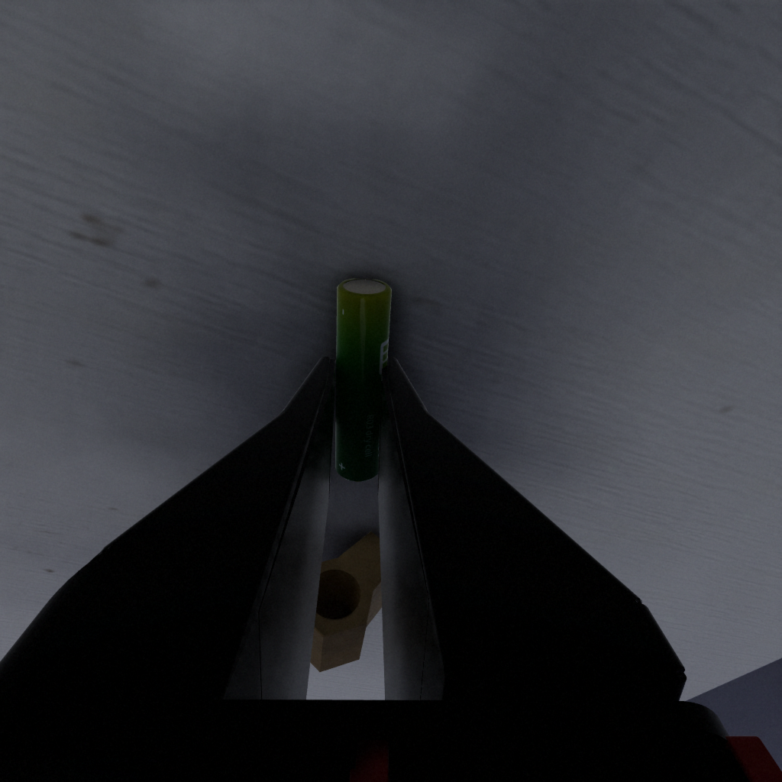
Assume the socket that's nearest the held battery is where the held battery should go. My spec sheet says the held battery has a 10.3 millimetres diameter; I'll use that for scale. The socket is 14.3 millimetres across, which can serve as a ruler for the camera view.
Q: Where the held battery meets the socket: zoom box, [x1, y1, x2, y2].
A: [110, 280, 570, 740]
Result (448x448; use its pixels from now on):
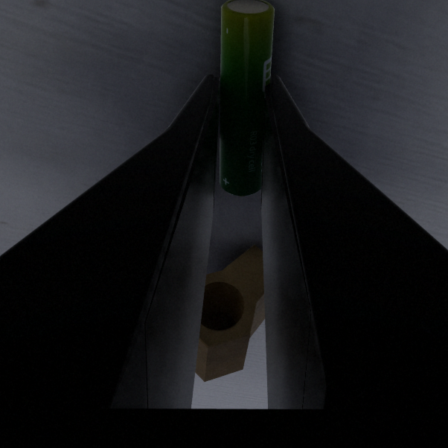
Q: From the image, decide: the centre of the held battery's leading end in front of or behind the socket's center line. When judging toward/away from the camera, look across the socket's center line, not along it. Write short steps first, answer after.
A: Leading end at (241, 187), socket at (218, 305)
Gap along the axis ≈ 45.4 mm
Pushed straight in, it lands at (228, 284)
Its miss has a component of 22.0 px away from the viewer
Scale that way ≈ 3.28 px/mm
Offset = 22.0 / 3.28 = 6.7 mm
Answer: Behind
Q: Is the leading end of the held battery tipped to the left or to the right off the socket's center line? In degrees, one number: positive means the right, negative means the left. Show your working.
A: Leading end at (241, 187)
30 mm back along its center line: (245, 72)
If it were straight, that would be at (254, 92)
The difference has a component of 10.9 px to the left
At about 4.99 px/mm, that's 10.9 / 4.99 = 2.2 mm
Its back end leans asin(2.2 / 30) = 4° that way, so its leading end points to the right
Answer: 4
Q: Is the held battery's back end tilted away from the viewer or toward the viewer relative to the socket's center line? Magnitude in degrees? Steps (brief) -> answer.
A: If it were straight, the held battery would be seen about 38° from end-on
It's seen about 51° from end-on
Its back end leans 51 - 38 = 13° away from the viewer, so its leading end points toward the viewer
Answer: Away, 13°
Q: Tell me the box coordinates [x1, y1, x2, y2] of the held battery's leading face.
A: [220, 174, 262, 201]
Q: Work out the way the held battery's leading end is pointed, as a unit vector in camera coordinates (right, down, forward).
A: [-0.06, 0.86, 0.51]
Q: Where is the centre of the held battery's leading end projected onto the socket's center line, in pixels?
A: (229, 209)
